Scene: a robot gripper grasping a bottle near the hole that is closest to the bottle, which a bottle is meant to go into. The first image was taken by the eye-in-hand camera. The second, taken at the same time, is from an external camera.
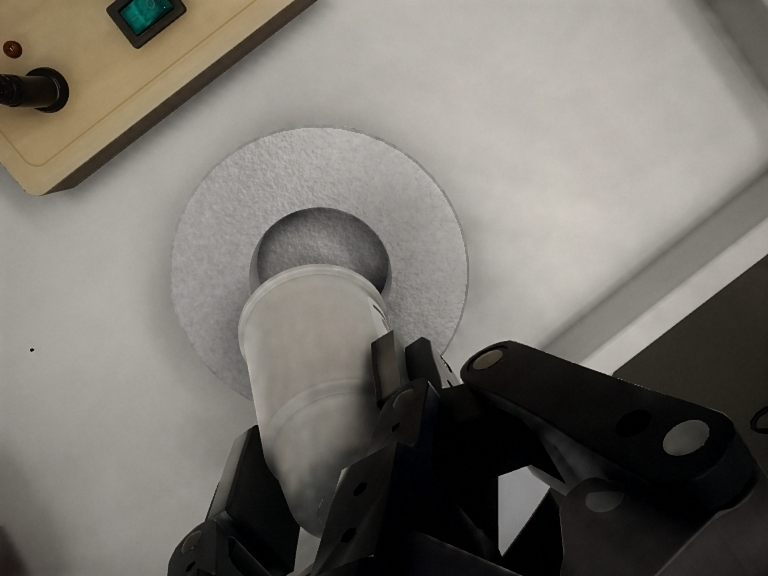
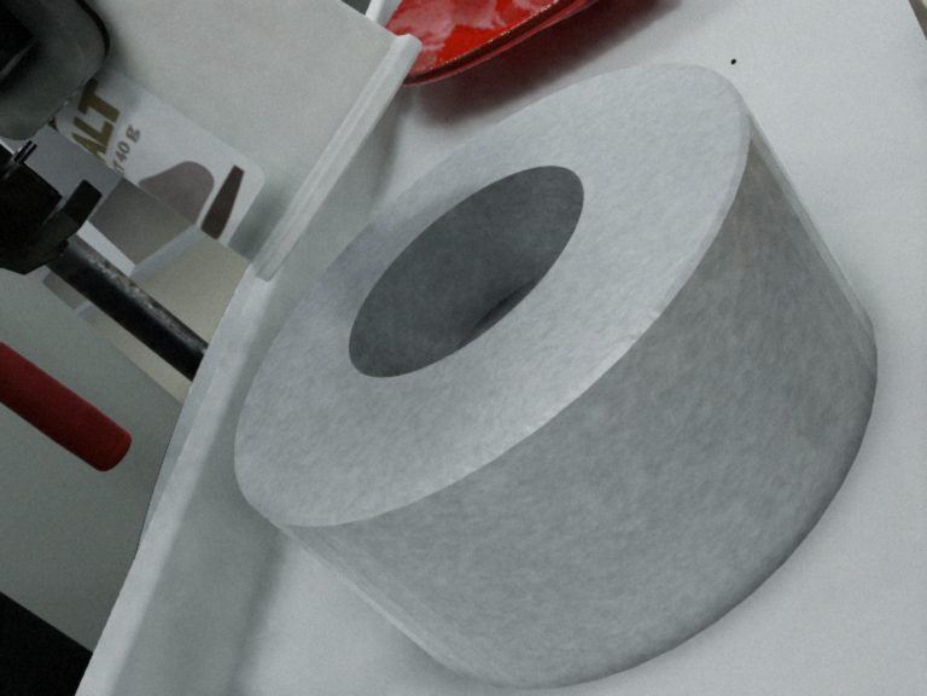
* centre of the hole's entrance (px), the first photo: [320, 278]
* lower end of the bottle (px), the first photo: [314, 328]
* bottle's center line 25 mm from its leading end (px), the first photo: [325, 379]
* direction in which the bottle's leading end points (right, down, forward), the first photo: [-0.20, -0.50, 0.84]
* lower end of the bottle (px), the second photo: [344, 164]
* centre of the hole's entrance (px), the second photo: [460, 266]
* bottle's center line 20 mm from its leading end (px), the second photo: [234, 90]
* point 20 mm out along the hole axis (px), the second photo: [380, 173]
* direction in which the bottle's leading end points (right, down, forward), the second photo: [0.82, 0.52, 0.24]
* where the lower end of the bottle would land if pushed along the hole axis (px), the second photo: [429, 261]
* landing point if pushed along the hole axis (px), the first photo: [317, 310]

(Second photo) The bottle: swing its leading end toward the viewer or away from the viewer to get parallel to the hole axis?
away

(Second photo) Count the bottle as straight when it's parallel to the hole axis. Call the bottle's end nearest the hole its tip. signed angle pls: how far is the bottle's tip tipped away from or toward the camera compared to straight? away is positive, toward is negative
-12°

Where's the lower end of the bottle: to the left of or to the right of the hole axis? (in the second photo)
left

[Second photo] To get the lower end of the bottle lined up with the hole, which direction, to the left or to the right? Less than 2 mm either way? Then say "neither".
right

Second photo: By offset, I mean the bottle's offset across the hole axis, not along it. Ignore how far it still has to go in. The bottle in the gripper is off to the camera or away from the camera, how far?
Away from the camera, 10.3 mm.

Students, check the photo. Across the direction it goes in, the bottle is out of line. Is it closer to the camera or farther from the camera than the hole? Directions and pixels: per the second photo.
Farther

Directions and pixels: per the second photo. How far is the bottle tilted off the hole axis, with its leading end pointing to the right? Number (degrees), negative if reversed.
15

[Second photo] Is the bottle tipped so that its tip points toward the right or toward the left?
Its tip points toward the right.

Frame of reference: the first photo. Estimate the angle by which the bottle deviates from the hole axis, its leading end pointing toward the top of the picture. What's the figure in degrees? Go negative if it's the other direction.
17

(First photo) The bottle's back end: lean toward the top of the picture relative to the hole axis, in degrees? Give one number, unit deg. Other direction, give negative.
-17
